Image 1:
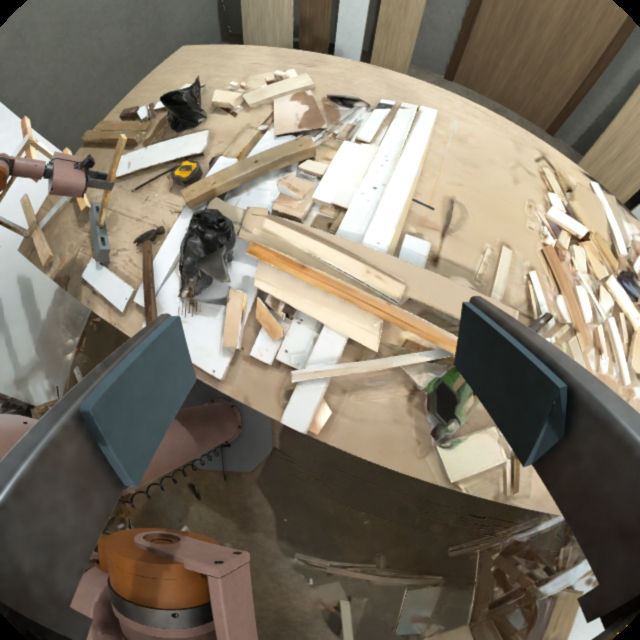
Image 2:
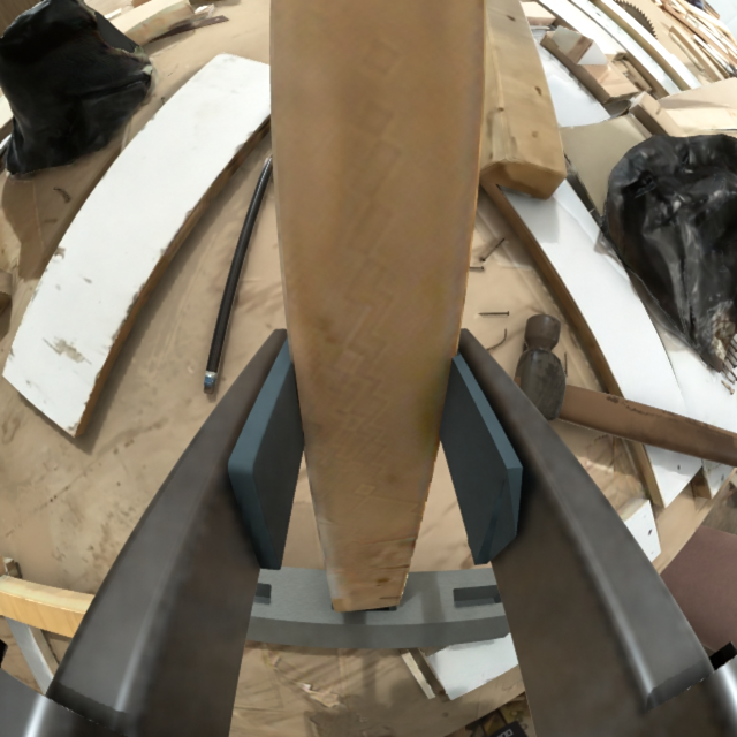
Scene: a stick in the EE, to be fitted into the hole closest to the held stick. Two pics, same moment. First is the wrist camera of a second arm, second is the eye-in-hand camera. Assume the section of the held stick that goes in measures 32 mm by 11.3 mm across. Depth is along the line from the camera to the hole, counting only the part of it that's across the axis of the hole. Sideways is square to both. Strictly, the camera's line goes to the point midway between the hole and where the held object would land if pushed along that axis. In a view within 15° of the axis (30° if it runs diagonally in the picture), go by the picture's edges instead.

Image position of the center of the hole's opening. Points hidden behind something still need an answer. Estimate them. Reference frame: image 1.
(100, 224)

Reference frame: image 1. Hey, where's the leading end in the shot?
(100, 223)

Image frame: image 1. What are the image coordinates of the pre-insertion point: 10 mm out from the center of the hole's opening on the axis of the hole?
(101, 222)

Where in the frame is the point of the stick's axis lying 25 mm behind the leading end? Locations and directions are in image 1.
(101, 216)

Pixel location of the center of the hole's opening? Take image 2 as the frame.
(364, 600)

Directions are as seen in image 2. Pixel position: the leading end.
(365, 599)

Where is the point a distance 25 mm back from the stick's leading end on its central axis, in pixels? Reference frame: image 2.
(366, 582)

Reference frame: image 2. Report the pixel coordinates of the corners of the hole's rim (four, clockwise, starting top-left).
(331, 589), (395, 590), (396, 611), (330, 609)

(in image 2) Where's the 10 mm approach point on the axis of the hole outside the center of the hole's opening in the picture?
(365, 592)

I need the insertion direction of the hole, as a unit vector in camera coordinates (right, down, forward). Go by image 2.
[-0.10, 0.87, 0.49]

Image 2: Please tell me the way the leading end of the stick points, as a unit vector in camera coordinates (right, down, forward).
[-0.01, 0.80, 0.59]

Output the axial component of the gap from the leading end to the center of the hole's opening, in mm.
5.5 mm

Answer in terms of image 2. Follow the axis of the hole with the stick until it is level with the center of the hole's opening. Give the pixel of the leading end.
(364, 603)

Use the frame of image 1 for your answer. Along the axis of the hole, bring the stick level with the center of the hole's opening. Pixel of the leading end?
(99, 224)

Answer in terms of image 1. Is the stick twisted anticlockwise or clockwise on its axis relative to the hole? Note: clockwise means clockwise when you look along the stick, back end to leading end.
Anticlockwise

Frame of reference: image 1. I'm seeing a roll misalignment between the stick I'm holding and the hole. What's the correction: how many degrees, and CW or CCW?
6.5° CW

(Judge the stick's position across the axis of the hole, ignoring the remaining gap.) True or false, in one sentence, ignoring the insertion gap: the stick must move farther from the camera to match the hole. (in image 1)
True, it must move farther from the camera.

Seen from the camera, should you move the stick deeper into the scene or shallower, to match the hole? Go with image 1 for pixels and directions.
Deeper

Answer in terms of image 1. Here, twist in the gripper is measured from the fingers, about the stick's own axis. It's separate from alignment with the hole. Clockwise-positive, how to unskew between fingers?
+7.0°

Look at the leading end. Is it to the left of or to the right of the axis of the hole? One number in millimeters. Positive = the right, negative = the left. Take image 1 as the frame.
-1.4

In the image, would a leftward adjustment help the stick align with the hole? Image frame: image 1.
No

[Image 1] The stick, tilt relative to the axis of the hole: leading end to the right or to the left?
Right

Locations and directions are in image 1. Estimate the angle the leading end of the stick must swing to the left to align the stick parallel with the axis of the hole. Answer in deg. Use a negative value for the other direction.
8.3

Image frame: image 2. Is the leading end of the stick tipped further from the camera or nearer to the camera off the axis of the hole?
Further
